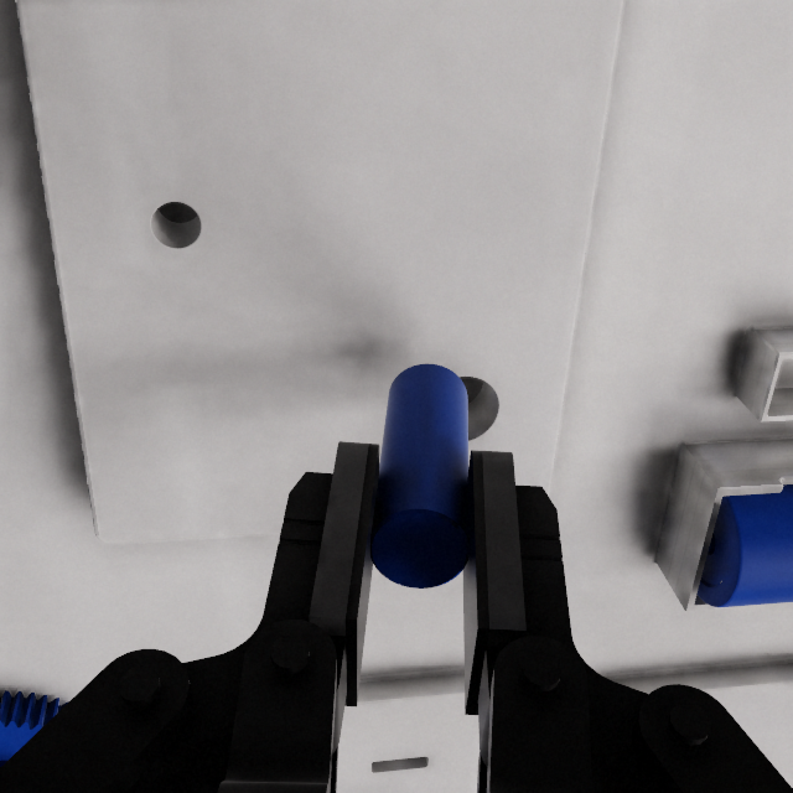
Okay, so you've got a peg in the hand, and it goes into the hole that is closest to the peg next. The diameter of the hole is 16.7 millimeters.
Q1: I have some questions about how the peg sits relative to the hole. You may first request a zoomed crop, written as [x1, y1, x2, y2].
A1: [190, 210, 620, 640]
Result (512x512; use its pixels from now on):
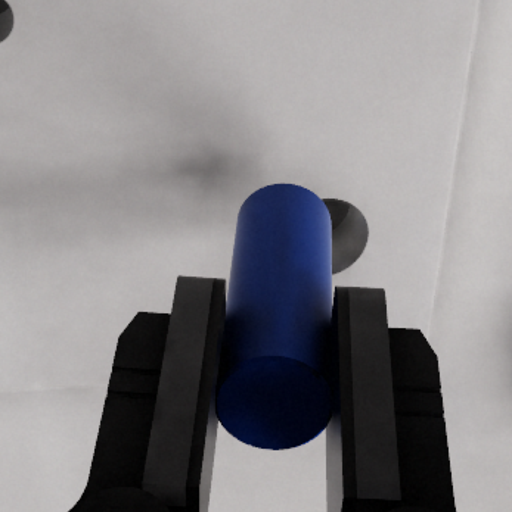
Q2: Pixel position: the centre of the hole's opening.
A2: (323, 238)
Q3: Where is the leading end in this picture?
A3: (284, 223)
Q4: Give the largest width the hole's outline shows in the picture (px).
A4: 91
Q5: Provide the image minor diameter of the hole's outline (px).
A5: 75
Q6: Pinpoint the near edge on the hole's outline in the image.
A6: (310, 202)
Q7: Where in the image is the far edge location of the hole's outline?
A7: (337, 273)
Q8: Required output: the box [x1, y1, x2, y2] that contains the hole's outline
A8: [279, 199, 367, 276]
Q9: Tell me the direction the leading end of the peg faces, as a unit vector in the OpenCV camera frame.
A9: [0.06, -0.50, 0.87]
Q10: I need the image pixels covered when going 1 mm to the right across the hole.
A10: 5.4
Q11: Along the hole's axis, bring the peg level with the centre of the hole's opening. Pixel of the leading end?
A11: (272, 190)
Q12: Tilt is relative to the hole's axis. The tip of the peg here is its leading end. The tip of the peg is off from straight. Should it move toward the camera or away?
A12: toward
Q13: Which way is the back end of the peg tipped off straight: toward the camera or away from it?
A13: The back end is tipped toward the camera.
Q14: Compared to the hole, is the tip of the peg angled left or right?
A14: Right.
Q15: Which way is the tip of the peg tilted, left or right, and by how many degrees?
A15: Right, 11 degrees
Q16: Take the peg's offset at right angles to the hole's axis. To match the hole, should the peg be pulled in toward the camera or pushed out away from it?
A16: Pushed out
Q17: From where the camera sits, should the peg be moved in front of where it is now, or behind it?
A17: behind
